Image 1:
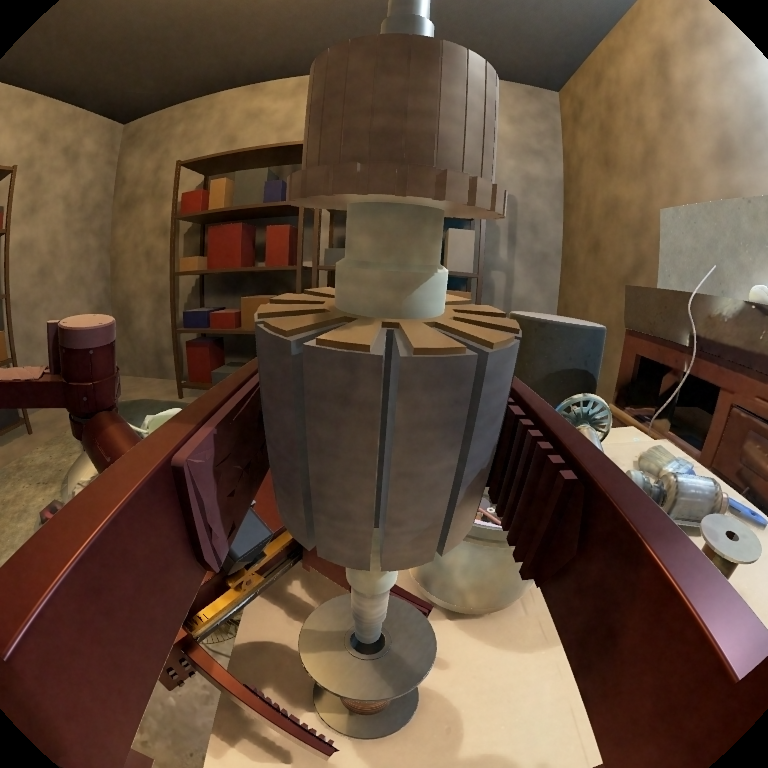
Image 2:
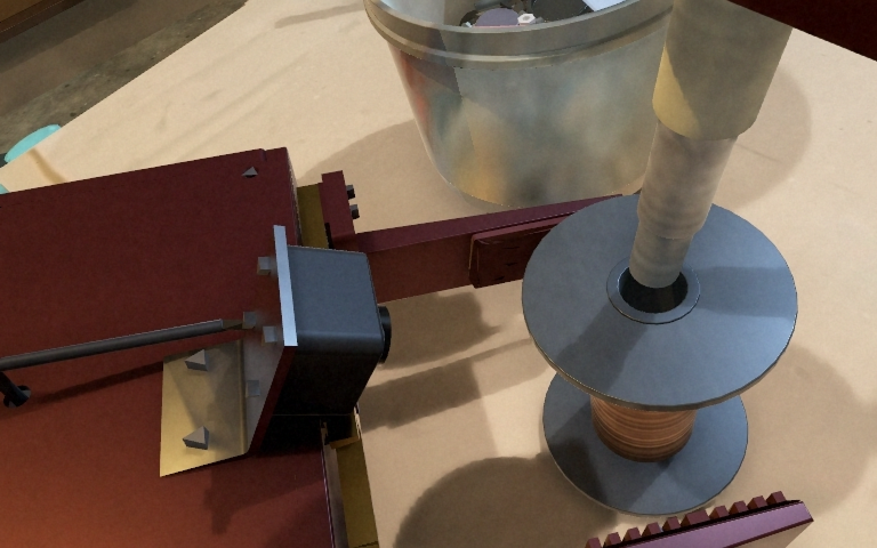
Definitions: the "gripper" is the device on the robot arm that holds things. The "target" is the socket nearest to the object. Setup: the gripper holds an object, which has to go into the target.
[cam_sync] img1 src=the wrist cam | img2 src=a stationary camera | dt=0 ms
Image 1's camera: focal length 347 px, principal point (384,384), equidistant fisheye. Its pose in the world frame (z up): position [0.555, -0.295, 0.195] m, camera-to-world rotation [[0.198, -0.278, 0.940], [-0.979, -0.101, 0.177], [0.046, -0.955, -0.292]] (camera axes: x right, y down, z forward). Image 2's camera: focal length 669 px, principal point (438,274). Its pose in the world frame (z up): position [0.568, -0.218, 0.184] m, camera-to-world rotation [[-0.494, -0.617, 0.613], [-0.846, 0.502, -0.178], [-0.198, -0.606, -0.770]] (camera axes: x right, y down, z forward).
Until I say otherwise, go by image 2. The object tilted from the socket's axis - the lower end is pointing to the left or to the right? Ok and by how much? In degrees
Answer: left, 7°
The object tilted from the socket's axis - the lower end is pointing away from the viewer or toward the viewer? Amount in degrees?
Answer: away, 4°
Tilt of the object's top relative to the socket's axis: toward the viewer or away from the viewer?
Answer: toward
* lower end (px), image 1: (367,633)
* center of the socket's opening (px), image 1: (367,640)
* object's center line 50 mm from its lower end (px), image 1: (372,564)
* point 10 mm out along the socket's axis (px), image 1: (368,628)
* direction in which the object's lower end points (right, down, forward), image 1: [-0.06, 0.91, 0.42]
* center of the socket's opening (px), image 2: (652,285)
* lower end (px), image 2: (653,269)
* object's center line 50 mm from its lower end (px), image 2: (713,77)
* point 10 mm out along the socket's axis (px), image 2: (654,256)
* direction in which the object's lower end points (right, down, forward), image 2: [0.10, 0.54, 0.83]
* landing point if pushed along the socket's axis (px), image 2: (651,286)
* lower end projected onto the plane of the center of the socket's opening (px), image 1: (367,640)
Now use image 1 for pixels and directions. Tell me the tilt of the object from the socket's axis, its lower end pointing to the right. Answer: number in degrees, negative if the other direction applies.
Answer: -1
